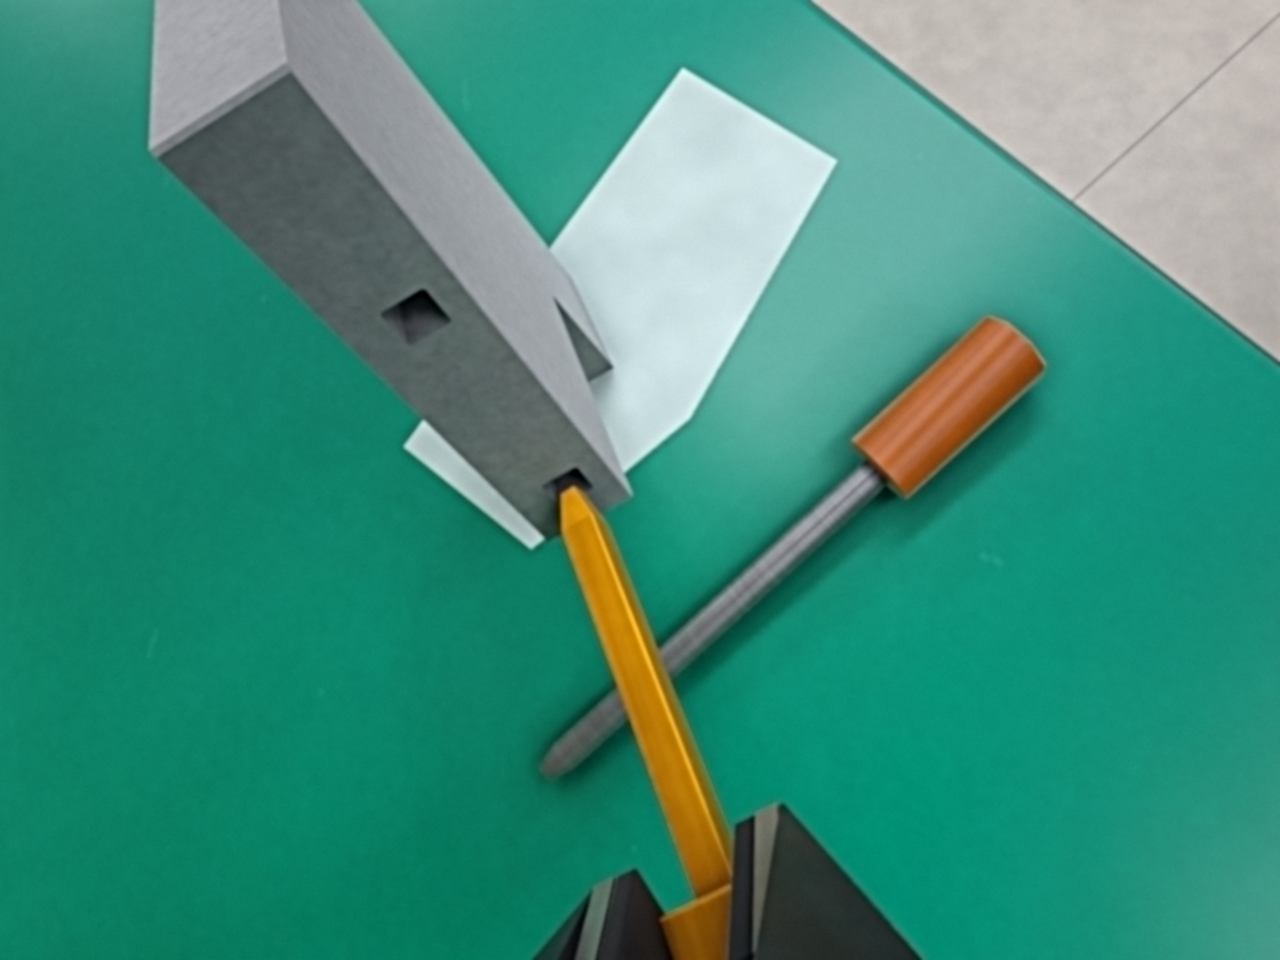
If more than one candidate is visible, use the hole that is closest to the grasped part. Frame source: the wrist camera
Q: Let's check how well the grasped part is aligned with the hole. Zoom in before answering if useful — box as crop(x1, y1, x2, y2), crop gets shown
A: crop(390, 370, 710, 690)
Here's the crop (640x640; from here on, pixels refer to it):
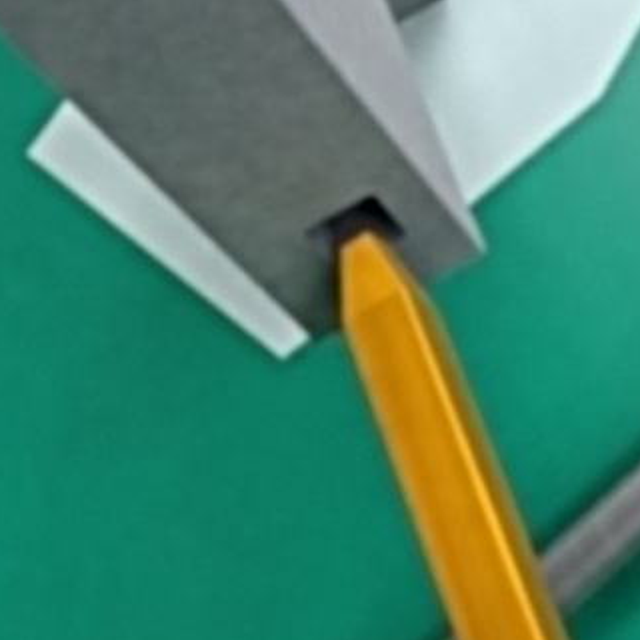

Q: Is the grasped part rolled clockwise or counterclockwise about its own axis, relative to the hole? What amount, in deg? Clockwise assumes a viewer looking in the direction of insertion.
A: Counterclockwise, 5°

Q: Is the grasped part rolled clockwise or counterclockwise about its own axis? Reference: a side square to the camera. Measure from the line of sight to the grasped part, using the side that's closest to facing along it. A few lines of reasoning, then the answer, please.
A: Across its leading end, its midline runs from (343, 255) to (380, 233)
Square to the camera, that would run from (341, 252) to (382, 236)
So it's rolled about 19° counterclockwise
Final answer: Counterclockwise

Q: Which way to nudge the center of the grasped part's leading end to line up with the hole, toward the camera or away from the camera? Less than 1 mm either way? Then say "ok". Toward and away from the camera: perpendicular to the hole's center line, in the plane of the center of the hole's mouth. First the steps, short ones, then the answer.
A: Leading end at (362, 244), hole at (355, 233)
Gap along the axis ≈ 2.8 mm
Pushed straight in, it lands at (351, 215)
Its miss has a component of 18.3 px toward the camera
Scale that way ≈ 9.18 px/mm
Offset = 18.3 / 9.18 = 2.0 mm
Final answer: Away

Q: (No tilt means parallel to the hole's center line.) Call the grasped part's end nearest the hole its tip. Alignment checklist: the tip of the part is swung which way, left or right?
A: left

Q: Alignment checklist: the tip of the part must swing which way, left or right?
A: right

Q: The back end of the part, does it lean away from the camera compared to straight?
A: Yes

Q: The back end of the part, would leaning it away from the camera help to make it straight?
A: No
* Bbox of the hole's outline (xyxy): [300, 192, 408, 272]
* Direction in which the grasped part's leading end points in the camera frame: [-0.34, -0.80, 0.50]
